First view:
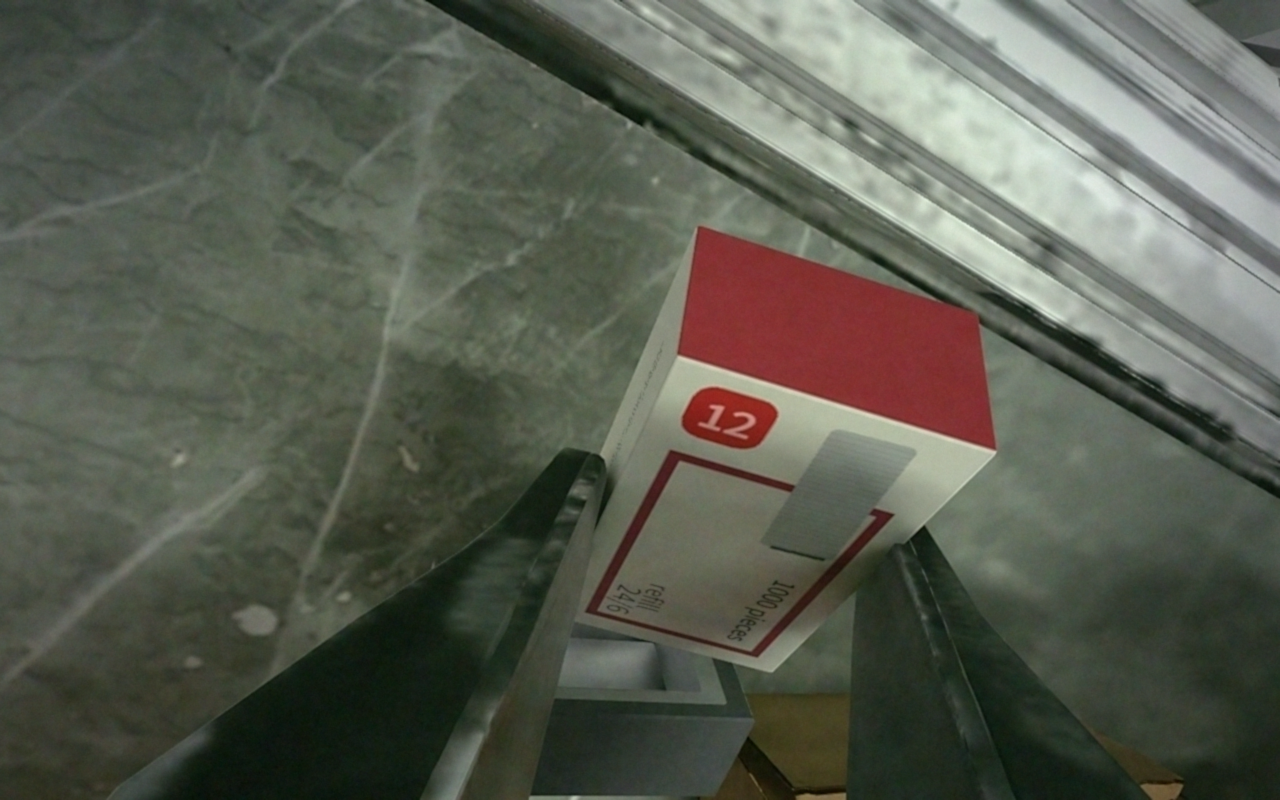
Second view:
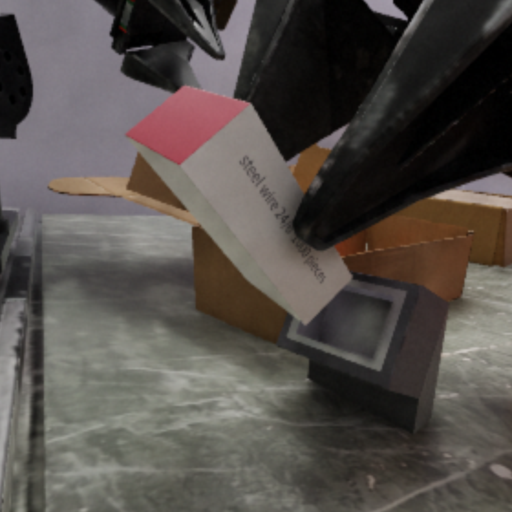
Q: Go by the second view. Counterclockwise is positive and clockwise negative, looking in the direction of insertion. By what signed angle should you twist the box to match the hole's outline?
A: +14°

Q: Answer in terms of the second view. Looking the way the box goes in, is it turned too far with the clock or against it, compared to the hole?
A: With it

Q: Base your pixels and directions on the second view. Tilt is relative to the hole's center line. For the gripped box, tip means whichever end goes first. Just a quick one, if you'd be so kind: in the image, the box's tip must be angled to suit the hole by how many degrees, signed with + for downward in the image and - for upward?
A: -21°

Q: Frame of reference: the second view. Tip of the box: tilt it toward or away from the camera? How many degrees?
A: Toward, 2°

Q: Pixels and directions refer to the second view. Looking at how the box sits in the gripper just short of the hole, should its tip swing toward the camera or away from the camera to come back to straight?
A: Its tip should swing 2° toward the camera.

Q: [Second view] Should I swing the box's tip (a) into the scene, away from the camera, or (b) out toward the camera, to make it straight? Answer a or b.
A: b

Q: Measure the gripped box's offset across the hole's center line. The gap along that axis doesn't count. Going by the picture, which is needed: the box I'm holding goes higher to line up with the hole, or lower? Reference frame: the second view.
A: lower

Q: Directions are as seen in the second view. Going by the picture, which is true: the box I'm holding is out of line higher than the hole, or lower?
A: higher

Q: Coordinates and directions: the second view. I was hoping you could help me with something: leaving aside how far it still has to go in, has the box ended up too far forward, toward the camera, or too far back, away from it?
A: back
